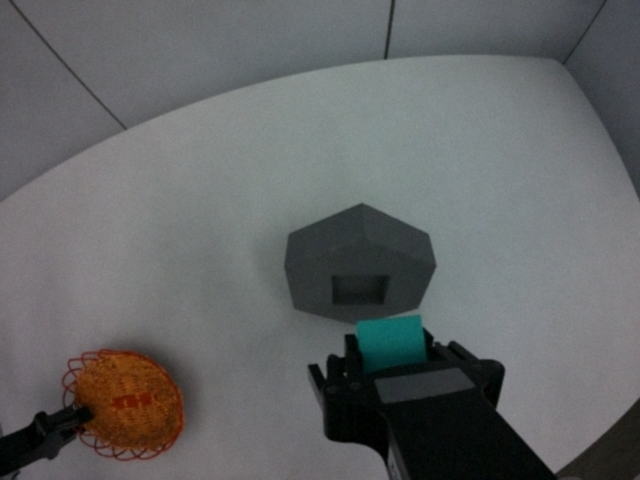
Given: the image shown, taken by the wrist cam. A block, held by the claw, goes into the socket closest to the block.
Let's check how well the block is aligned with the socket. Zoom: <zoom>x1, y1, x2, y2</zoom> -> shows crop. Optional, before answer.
<zoom>290, 200, 470, 380</zoom>
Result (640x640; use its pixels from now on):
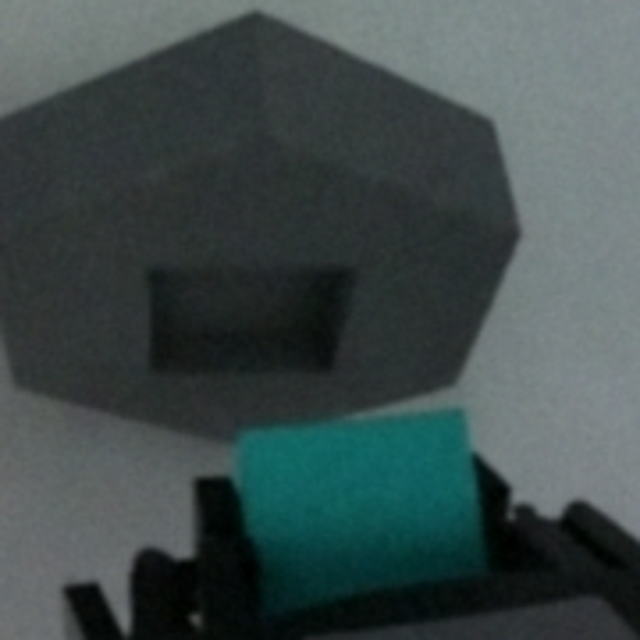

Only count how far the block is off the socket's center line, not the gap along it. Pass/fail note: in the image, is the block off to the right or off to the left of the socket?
Off to the right

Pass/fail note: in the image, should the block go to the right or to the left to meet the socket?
To the left

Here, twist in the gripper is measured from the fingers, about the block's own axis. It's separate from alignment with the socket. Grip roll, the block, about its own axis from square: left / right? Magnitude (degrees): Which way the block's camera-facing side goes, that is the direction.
Left, 5 degrees

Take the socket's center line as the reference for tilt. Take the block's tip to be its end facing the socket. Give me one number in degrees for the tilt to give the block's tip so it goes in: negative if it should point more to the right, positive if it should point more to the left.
-2°

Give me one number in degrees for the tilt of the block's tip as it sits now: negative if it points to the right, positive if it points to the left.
+2°

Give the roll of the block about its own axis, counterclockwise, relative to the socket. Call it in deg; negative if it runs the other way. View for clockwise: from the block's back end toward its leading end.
2

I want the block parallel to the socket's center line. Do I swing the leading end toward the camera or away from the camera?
Away

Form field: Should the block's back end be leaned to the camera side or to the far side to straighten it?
The back end should be leaned 13° to the camera side.

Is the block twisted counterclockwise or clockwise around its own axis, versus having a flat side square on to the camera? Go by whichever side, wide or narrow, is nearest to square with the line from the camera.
Clockwise

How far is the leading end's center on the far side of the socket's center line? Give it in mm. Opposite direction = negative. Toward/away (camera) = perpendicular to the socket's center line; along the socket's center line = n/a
-4.6

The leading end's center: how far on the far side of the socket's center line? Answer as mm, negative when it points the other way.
-4.6

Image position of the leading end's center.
(339, 443)

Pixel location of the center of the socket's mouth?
(246, 324)

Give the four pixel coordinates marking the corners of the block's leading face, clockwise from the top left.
(237, 429), (466, 406), (422, 454), (231, 472)

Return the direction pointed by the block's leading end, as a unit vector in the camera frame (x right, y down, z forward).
[-0.04, -0.88, 0.48]

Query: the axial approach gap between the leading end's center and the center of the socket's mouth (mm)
30.9 mm

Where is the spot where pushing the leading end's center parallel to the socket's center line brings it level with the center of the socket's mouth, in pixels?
(328, 306)

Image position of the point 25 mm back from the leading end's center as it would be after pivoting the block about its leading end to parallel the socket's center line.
(348, 568)
